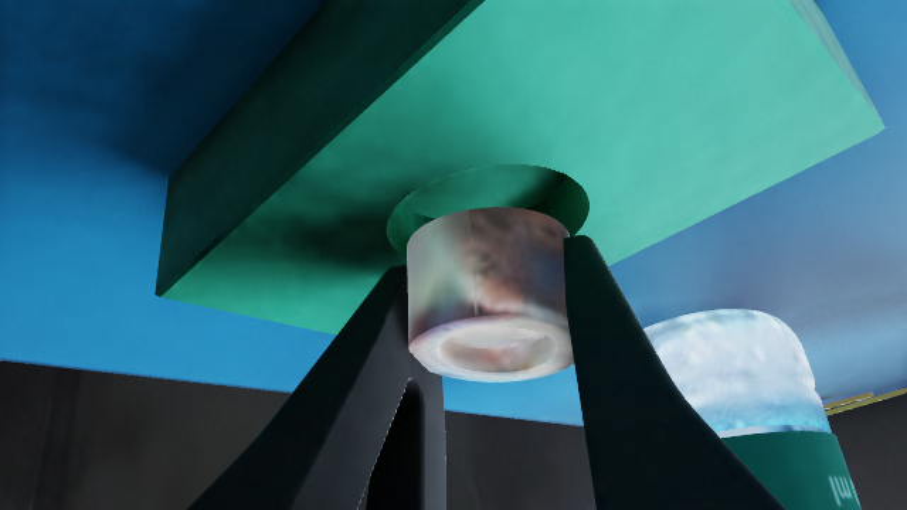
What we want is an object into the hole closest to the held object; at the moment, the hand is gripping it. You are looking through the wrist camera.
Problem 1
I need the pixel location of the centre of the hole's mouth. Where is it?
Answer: (488, 225)
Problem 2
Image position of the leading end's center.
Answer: (488, 248)
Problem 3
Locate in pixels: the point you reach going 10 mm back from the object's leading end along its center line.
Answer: (492, 317)
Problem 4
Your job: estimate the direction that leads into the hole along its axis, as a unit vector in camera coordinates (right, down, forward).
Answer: [-0.11, -0.87, 0.48]
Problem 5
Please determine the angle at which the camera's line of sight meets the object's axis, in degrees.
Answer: 62
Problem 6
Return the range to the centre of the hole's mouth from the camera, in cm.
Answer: 8.9 cm
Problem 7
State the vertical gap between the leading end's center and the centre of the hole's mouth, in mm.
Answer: 3.1
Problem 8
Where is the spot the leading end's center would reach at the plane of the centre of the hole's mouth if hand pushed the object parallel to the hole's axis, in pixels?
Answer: (485, 229)
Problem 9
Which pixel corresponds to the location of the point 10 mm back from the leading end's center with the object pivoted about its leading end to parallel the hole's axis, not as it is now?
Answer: (499, 316)
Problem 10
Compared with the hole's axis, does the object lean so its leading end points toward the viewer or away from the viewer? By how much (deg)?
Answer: 1 degree toward
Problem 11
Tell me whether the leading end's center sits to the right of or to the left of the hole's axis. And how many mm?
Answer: 0.5 mm left
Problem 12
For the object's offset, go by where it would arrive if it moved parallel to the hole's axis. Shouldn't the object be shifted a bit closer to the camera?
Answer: Yes
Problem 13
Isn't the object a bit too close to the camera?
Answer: No
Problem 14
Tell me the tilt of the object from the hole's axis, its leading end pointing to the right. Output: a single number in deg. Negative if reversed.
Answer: 5
